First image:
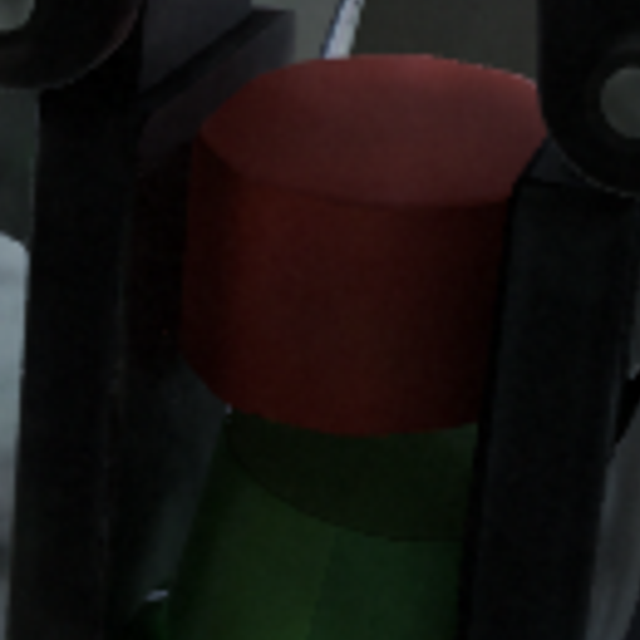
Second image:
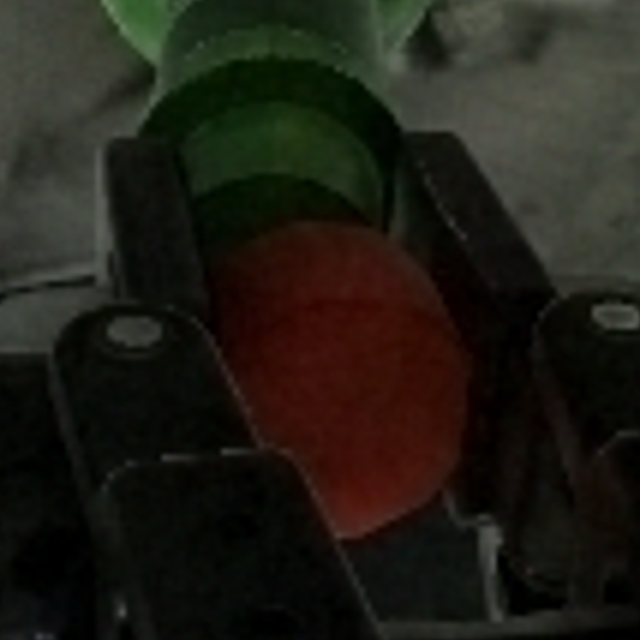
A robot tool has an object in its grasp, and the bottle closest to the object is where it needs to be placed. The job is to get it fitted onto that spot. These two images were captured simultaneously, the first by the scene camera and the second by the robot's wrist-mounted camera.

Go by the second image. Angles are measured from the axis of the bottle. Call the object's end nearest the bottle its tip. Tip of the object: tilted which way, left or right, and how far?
10° to the left
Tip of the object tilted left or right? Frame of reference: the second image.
Left
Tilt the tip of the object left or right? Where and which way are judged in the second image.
Right
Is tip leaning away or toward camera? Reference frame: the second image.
away
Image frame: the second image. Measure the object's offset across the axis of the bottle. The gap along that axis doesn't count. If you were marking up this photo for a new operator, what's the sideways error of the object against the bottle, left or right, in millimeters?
Right, 3.4 mm
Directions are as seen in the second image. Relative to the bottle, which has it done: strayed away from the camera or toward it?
away
